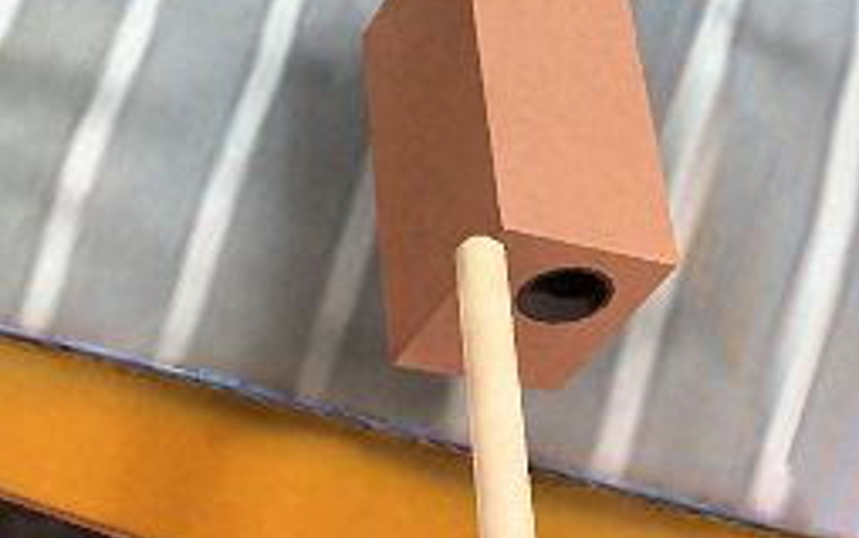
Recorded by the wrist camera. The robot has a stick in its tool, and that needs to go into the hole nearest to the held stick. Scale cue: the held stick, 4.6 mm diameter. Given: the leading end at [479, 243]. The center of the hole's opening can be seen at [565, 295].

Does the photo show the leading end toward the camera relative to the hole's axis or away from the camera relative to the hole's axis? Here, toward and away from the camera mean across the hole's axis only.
Toward
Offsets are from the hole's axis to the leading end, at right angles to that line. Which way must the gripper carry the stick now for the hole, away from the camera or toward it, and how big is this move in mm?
Away from the camera, 15 mm.
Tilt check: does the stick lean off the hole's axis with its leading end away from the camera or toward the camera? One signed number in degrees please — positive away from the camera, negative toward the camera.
1
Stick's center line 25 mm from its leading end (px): [501, 478]
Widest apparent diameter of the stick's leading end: 49 px
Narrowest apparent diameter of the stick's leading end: 28 px
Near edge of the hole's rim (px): [562, 271]
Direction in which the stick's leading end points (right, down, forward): [-0.11, -0.83, 0.55]
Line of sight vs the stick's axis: 54 deg
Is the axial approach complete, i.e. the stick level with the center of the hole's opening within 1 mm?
No
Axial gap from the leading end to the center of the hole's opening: 3 mm
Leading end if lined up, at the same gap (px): [568, 320]
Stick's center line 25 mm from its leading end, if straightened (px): [507, 479]
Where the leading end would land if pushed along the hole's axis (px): [476, 218]
